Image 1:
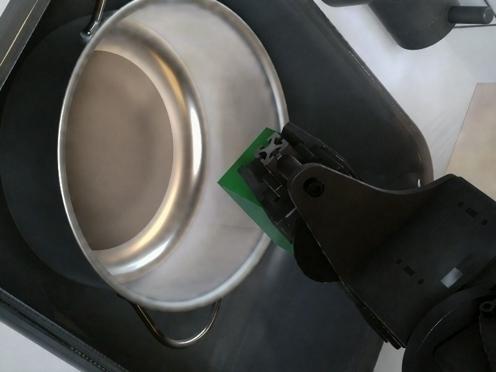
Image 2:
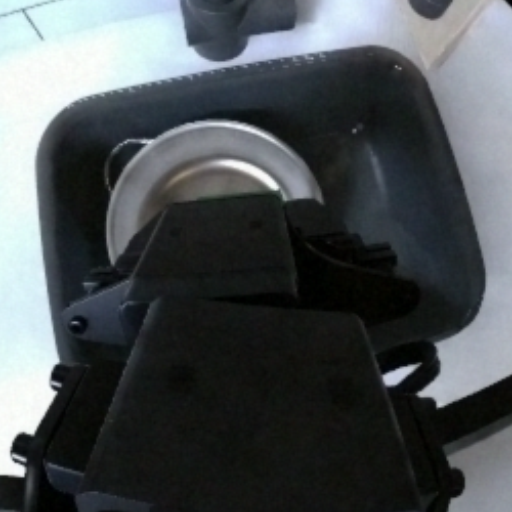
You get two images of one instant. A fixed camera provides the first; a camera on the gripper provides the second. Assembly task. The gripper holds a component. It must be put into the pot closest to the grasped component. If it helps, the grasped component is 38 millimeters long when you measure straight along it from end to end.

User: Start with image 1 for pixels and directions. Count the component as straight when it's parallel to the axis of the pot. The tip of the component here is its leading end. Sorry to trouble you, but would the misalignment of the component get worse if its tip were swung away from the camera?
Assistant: Yes
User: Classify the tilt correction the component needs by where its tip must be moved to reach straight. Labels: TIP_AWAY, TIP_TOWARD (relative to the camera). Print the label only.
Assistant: TIP_TOWARD
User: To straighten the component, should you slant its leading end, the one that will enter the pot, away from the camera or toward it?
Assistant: toward
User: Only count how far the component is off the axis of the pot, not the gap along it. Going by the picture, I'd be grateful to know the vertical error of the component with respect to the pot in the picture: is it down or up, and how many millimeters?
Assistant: Down, 12 mm
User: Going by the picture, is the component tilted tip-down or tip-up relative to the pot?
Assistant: tip-up
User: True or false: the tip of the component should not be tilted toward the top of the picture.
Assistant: True
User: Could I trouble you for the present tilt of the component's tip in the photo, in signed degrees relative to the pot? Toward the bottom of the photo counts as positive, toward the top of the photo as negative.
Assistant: -13.3°
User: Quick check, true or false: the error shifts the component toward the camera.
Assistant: False
